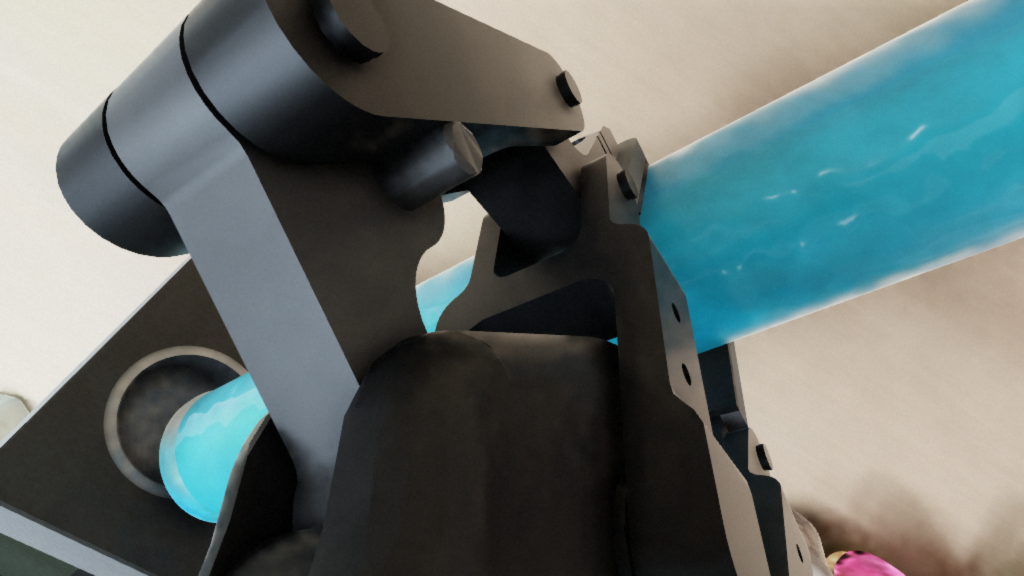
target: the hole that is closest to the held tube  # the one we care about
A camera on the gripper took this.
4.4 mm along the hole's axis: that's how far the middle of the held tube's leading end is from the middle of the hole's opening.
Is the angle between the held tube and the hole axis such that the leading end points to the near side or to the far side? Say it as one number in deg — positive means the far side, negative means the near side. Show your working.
If it were straight, the held tube would be seen about 29° from end-on
It's seen about 36° from end-on
Its tail end leans 36 - 29 = 7° to the far side, so its leading end points to the near side
So: -7
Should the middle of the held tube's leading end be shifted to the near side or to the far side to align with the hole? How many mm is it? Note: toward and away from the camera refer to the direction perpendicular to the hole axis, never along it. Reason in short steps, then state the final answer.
Leading end at (223, 455), hole at (194, 418)
Gap along the axis ≈ 4.4 mm
Pushed straight in, it lands at (217, 458)
Its miss has a component of 3.3 px to the far side
Scale that way ≈ 2.87 px/mm
Offset = 3.3 / 2.87 = 1.1 mm
So: Near side, 1.1 mm
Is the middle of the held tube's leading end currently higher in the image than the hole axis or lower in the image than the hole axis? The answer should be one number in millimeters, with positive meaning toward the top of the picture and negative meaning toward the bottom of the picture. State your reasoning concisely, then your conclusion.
Leading end at (223, 455), hole at (194, 418)
Gap along the axis ≈ 4.4 mm
Pushed straight in, it lands at (217, 458)
Its miss has a component of 45.6 px toward the bottom of the picture
Scale that way ≈ 2.74 px/mm
Offset = 45.6 / 2.74 = 16.6 mm
So: -16.6
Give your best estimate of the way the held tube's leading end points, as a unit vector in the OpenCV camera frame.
[-0.83, 0.40, 0.39]
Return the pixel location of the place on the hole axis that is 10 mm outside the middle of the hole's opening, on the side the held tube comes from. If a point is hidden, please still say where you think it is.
(208, 411)
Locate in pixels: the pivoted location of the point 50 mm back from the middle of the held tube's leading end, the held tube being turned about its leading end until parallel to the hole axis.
(305, 420)
